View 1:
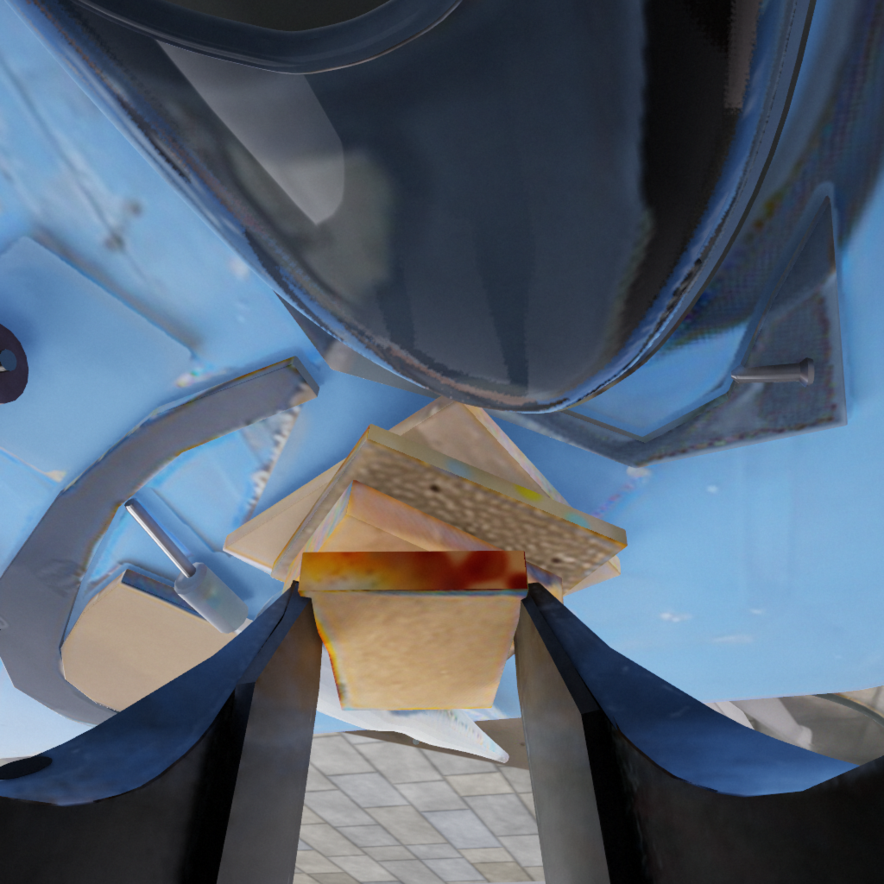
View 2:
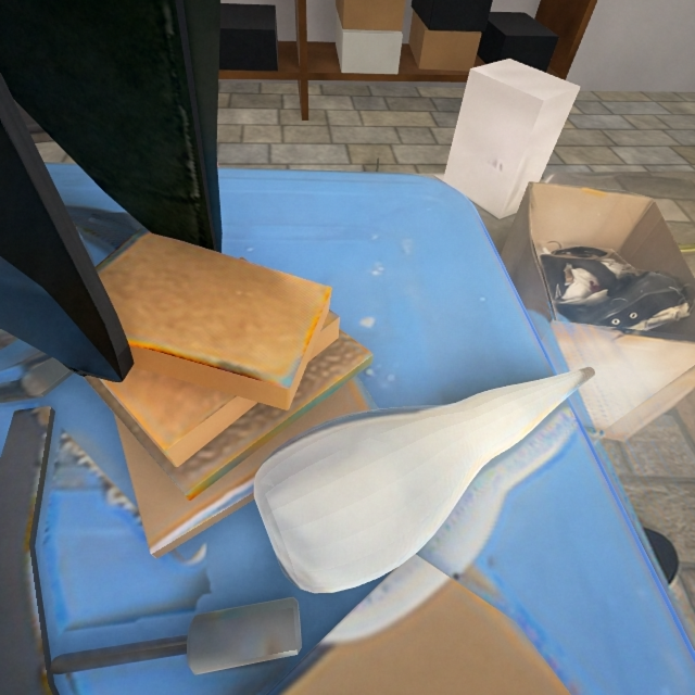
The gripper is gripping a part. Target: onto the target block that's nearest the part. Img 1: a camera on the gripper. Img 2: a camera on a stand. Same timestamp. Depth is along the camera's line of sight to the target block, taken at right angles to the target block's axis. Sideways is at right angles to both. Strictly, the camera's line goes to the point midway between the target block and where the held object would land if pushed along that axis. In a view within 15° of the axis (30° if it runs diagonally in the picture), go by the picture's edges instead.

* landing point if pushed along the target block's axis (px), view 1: (418, 598)

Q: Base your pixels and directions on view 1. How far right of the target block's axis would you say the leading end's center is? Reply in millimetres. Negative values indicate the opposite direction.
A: -1.9

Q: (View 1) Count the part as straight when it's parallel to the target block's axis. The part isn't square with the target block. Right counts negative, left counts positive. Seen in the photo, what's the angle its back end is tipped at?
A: -5°
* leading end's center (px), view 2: (204, 324)
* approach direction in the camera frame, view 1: [0.07, -0.71, 0.70]

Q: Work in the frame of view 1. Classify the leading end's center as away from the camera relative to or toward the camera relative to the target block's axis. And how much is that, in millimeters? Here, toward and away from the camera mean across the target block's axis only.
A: toward, 2.1 mm

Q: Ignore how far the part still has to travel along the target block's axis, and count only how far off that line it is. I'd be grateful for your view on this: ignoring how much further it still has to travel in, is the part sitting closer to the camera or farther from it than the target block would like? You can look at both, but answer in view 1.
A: closer
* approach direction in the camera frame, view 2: [-0.05, 0.63, 0.78]
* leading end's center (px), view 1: (415, 622)
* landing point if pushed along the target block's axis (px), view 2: (209, 339)
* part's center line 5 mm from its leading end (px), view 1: (415, 645)
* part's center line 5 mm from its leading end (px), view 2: (202, 309)
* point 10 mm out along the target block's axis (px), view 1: (422, 647)

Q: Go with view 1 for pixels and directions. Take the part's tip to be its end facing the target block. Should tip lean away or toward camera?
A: away
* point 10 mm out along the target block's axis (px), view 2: (212, 309)
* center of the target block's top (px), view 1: (426, 604)
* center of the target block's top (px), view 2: (220, 336)
